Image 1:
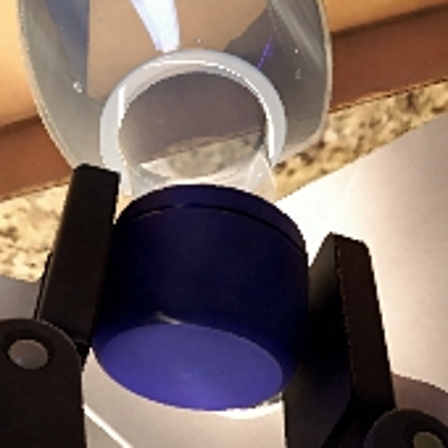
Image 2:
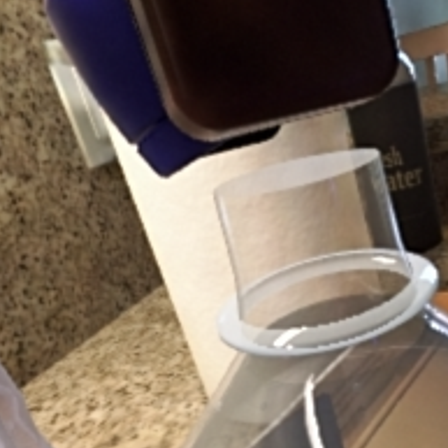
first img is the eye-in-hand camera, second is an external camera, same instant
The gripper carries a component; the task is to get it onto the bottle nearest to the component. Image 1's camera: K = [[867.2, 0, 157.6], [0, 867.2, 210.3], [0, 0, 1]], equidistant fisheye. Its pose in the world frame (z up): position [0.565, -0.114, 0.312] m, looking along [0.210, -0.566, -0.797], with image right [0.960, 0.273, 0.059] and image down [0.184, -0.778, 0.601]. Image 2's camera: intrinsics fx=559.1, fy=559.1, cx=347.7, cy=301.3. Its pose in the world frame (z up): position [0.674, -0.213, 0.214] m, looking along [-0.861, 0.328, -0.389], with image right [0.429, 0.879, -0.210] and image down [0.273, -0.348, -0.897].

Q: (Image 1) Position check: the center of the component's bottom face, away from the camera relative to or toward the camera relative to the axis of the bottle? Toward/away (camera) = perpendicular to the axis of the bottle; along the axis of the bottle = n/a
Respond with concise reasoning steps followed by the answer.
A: Image 1: leading end at (209, 244), bottle at (204, 197)
Image 2: leading end at (261, 115), bottle at (295, 170)
Let g be the gap along the axis, d the offset away from image 1's camera, and s the offset to the right in image 1
s ≈ -0.4 mm
In image 1 it looks 7.2 mm out along the axis: 0.6 g + 0.8 d = 7.2
In image 2 it looks 7.5 mm out along the axis: 0.99 g - 0.11 d - 0.11 s = 7.5
Solving: g = 7.9 mm, d = 3.1 mm
Final answer: away

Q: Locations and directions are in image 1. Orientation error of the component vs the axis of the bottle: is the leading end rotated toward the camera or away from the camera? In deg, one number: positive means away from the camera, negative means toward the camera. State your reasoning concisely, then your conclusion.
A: If it were straight, the component would be seen about 40° from end-on
It's seen about 54° from end-on
Its tail end leans 54 - 40 = 14° away from the camera, so its leading end points toward the camera
Final answer: -14

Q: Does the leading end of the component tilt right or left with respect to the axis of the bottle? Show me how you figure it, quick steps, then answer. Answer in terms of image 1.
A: Leading end at (209, 244)
20 mm back along its center line: (193, 358)
If it were straight, that would be at (225, 336)
The difference has a component of 35.4 px left
At about 7.24 px/mm, that's 35.4 / 7.24 = 4.9 mm
Its tail end leans asin(4.9 / 20) = 14° that way, so its leading end points right
Final answer: right

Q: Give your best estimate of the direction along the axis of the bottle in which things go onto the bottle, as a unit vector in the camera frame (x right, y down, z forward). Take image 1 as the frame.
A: [-0.06, -0.60, 0.80]

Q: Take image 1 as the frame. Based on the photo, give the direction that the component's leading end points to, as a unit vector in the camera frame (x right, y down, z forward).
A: [0.15, -0.78, 0.61]

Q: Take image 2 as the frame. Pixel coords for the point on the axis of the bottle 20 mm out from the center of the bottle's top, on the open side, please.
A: (255, 8)

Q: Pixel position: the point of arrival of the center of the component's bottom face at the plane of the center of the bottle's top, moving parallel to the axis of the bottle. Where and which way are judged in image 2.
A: (277, 177)

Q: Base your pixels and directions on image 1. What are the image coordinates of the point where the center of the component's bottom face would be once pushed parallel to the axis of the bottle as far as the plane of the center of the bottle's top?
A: (204, 213)
